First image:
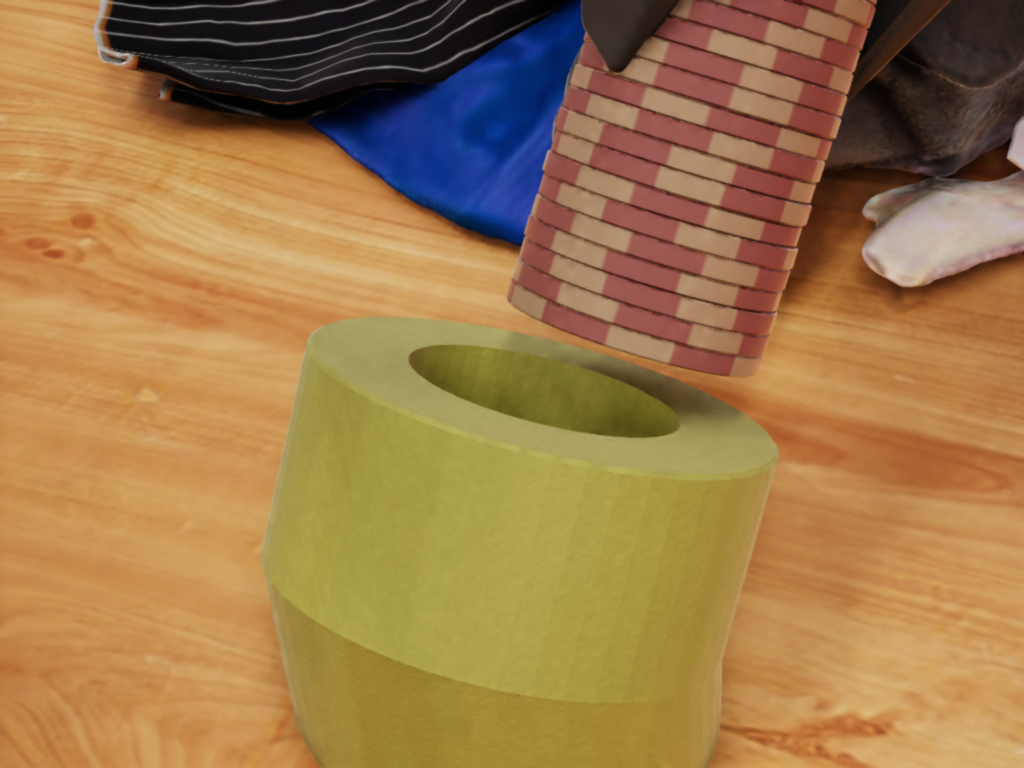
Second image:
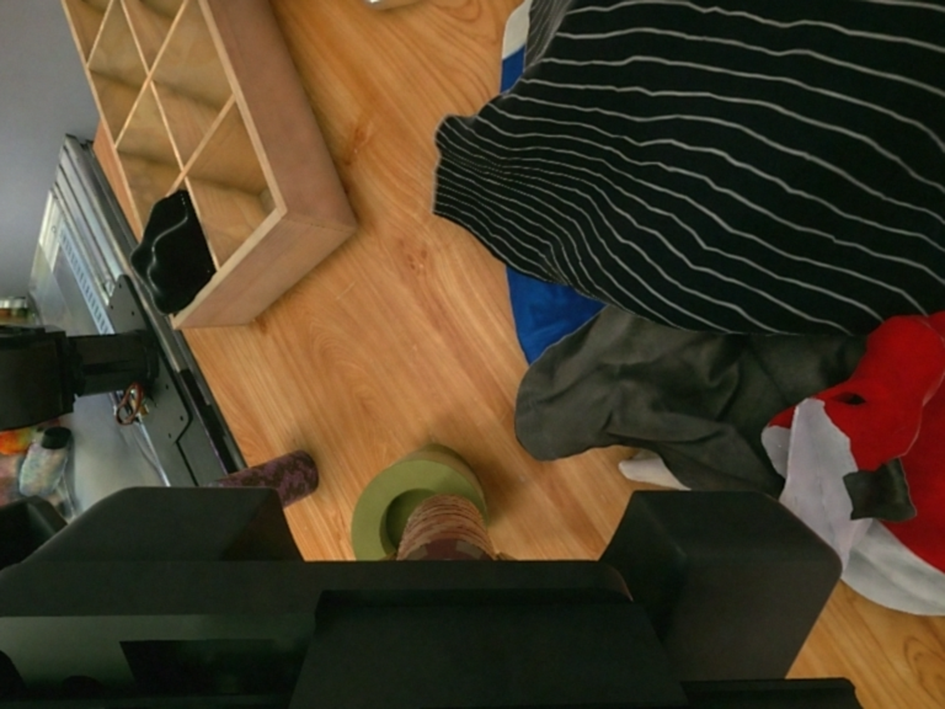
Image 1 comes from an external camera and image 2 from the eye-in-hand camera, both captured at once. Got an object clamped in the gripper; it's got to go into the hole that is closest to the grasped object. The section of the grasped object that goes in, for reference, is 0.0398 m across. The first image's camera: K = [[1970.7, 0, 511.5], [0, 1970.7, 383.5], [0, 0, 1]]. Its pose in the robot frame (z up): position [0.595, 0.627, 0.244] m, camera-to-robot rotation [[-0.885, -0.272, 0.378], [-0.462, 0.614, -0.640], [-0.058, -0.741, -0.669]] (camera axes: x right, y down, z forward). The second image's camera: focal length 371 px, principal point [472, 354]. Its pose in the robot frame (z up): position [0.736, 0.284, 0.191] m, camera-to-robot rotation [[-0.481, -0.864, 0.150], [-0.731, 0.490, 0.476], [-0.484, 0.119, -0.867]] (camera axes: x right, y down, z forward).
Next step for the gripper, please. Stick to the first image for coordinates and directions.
Tilt the object's tail end 3° left and 4° towards the camera, pivoting on its leading end. Shift the object 10.5 mm left and 9.6 mm towards the camera. Then slide it straight in.
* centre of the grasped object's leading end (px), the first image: [631, 335]
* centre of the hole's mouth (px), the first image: [544, 389]
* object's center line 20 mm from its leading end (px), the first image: [670, 207]
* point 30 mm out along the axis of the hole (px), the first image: [593, 191]
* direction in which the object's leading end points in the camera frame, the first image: [-0.28, 0.94, 0.17]
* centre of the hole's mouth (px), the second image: [419, 529]
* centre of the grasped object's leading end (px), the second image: [445, 535]
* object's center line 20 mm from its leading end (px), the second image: [445, 550]
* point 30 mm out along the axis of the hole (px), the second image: [409, 552]
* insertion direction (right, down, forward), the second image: [0.00, 0.13, 0.99]
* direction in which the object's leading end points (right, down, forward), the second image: [-0.08, 0.15, 0.99]
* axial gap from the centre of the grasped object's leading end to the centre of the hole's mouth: 9.0 mm
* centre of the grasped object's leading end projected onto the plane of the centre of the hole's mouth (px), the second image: [446, 529]
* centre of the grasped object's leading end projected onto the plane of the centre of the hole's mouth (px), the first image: [616, 392]
